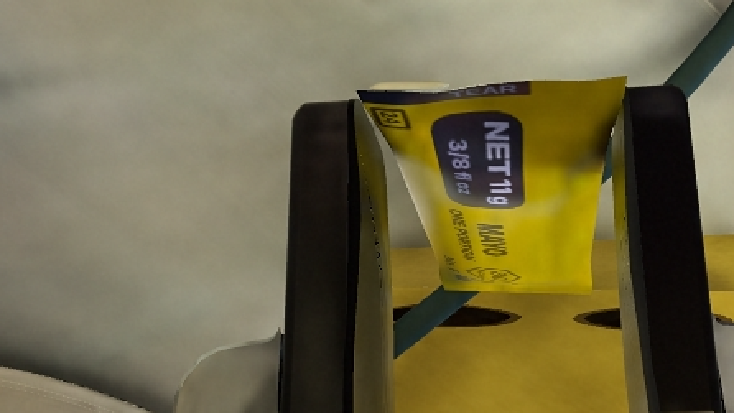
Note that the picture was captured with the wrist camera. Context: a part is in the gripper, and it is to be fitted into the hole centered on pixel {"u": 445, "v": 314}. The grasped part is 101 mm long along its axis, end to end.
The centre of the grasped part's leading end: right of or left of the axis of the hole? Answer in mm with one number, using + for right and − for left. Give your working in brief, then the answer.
Leading end at (517, 291), hole at (445, 314)
Gap along the axis ≈ 29.5 mm
Pushed straight in, it lands at (533, 314)
Its miss has a component of 88.9 px right
Scale that way ≈ 4.32 px/mm
Offset = 88.9 / 4.32 = 20.6 mm
So: +20.6
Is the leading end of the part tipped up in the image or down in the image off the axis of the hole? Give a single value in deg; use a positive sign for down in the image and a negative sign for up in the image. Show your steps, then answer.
Leading end at (517, 291)
50 mm back along its center line: (508, 216)
If it were straight, that would be at (476, 232)
The difference has a component of 15.3 px up in the image
At about 6.35 px/mm, that's 15.3 / 6.35 = 2.4 mm
Its tail end leans asin(2.4 / 50) = 3° that way, so its leading end points down in the image
So: +3
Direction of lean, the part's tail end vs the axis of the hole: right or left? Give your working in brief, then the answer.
Leading end at (517, 291)
50 mm back along its center line: (508, 216)
If it were straight, that would be at (476, 232)
The difference has a component of 31.2 px right
At about 6.48 px/mm, that's 31.2 / 6.48 = 4.8 mm
Its tail end leans asin(4.8 / 50) = 6° that way, so its leading end points left
So: Right
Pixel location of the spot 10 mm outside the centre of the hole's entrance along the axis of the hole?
(436, 307)
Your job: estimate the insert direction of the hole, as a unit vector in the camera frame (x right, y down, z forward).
[0.13, 0.27, 0.95]
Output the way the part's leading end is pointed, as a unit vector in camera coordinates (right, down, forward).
[0.03, 0.32, 0.95]
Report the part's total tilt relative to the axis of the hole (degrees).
6 degrees
